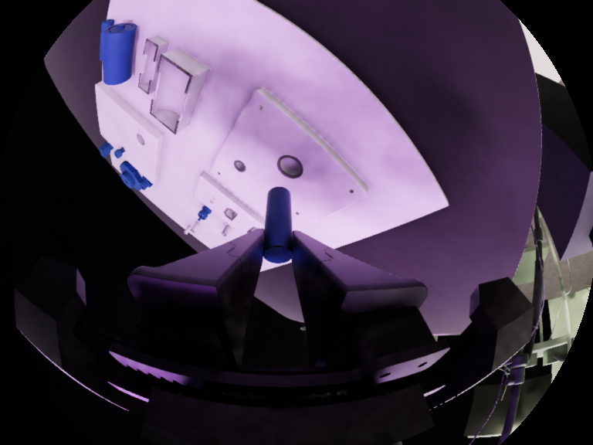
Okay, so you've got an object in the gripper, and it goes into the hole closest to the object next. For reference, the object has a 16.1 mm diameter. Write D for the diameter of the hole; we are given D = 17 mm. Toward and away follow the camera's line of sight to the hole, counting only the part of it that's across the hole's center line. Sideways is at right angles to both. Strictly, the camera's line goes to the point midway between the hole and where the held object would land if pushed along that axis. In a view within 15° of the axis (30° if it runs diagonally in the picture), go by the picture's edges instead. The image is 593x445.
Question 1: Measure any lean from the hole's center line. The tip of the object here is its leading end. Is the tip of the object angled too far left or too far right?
Too far left
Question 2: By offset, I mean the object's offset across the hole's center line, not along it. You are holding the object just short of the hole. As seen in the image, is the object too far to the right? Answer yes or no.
Yes
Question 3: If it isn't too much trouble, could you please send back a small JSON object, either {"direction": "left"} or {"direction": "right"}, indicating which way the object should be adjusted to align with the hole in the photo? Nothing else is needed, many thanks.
{"direction": "left"}
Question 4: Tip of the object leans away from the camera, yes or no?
Yes
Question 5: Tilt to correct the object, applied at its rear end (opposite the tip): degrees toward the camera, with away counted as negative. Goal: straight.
-15°
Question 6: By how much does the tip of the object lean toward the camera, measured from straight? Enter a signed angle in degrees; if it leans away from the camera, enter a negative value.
-15°
